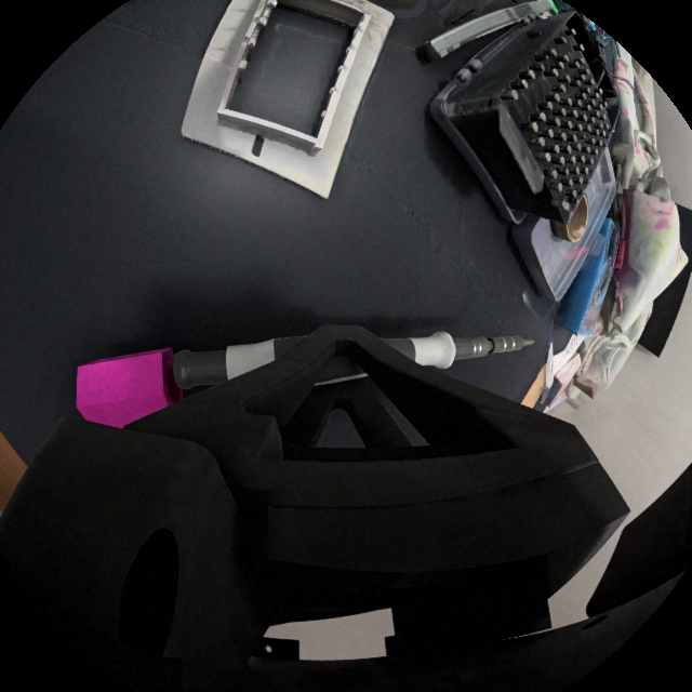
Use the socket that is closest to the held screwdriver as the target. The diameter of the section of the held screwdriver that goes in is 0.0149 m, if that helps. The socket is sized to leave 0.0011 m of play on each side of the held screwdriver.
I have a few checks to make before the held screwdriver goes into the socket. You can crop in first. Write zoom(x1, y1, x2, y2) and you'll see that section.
zoom(90, 260, 260, 430)
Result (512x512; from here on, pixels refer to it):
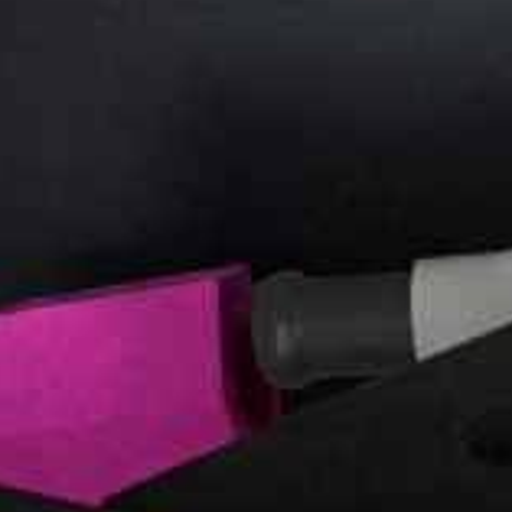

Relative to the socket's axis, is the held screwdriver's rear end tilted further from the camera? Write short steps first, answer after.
If it were straight, the held screwdriver would be seen about 76° from end-on
It's seen about 71° from end-on
Its rear end leans 76 - 71 = 5° nearer to the camera, so its leading end points further from the camera
Final answer: No

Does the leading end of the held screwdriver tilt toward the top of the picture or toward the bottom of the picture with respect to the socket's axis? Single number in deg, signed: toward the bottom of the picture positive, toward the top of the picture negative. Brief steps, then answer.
Leading end at [268, 330]
20 mm back along its center line: [435, 319]
If it were straight, that would be at [434, 305]
The difference has a component of 14.6 px toward the bottom of the picture
At about 8.87 px/mm, that's 14.6 / 8.87 = 1.6 mm
Its rear end leans asin(1.6 / 20) = 5° that way, so its leading end points toward the top of the picture
Final answer: -5

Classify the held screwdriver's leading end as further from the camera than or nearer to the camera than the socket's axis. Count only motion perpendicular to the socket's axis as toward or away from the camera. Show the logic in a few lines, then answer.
Leading end at [268, 330], socket at [252, 373]
Gap along the axis ≈ 4.9 mm
Pushed straight in, it lands at [229, 336]
Its miss has a component of 17.0 px nearer to the camera
Scale that way ≈ 2.26 px/mm
Offset = 17.0 / 2.26 = 7.5 mm
Final answer: Nearer

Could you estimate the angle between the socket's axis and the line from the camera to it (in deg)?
74

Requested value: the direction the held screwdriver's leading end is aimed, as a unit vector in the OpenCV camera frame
[-0.96, 0.07, -0.26]

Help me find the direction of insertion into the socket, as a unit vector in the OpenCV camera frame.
[-0.93, 0.14, -0.34]
